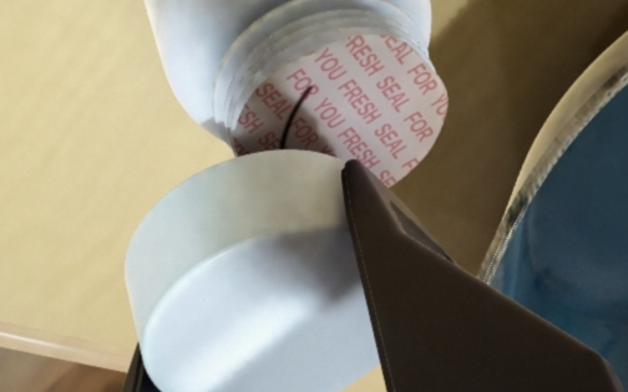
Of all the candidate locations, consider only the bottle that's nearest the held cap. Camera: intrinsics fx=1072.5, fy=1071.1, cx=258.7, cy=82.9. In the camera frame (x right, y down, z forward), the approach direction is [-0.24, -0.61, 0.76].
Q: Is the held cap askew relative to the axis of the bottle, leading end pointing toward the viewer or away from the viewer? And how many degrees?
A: toward, 0.2 deg

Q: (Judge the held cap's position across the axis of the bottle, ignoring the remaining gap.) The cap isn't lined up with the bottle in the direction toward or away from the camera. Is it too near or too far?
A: Too far

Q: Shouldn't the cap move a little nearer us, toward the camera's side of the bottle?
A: Yes

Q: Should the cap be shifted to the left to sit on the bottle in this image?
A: No

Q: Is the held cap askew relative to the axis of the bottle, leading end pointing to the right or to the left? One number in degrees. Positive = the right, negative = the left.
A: -0.3
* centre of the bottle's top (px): (345, 130)
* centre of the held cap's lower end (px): (257, 250)
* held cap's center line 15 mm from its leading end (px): (281, 320)
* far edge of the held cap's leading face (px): (292, 324)
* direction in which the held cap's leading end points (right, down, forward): [-0.25, -0.61, 0.76]
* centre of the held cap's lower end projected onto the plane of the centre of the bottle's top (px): (246, 215)
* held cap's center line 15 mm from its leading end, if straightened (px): (280, 320)
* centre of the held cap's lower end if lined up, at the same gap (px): (361, 163)
